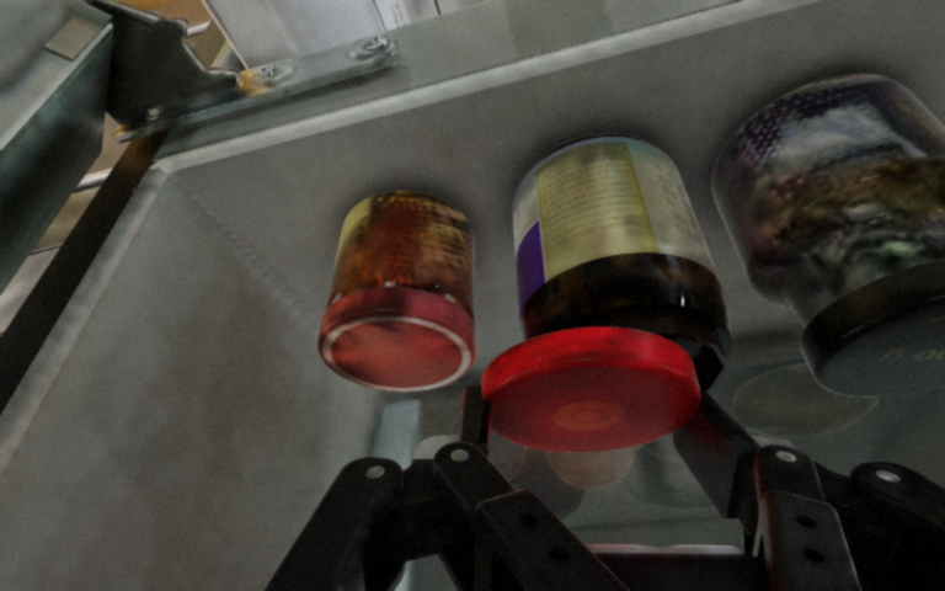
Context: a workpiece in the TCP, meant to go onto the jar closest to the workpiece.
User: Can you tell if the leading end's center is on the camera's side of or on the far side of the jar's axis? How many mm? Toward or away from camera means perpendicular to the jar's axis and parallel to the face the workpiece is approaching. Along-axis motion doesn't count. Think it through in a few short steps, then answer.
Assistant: Leading end at [584, 383], jar at [631, 381]
Gap along the axis ≈ 2.6 mm
Pushed straight on, it lands at [583, 375]
Its miss has a component of 12.6 px towards the camera
Scale that way ≈ 1.46 px/mm
Offset = 12.6 / 1.46 = 8.6 mm
=> camera's side, 8.6 mm
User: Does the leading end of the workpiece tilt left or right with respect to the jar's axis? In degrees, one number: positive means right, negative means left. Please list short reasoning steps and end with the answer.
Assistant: Leading end at [584, 383]
10 mm back along its center line: [588, 413]
If it were straight, that would be at [588, 413]
The difference has a component of 0.9 px left
At about 3.41 px/mm, that's 0.9 / 3.41 = 0.3 mm
Its tail end leans asin(0.3 / 10) = 2° that way, so its leading end points right
=> 2
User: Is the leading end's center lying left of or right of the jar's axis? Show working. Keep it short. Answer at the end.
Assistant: Leading end at [584, 383], jar at [631, 381]
Gap along the axis ≈ 2.6 mm
Pushed straight on, it lands at [583, 375]
Its miss has a component of 46.7 px left
Scale that way ≈ 3.24 px/mm
Offset = 46.7 / 3.24 = 14.4 mm
=> left
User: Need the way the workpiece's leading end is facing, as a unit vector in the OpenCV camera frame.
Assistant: [0.02, -0.80, 0.60]
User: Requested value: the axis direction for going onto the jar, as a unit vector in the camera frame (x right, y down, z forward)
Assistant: [0.00, -0.79, 0.61]
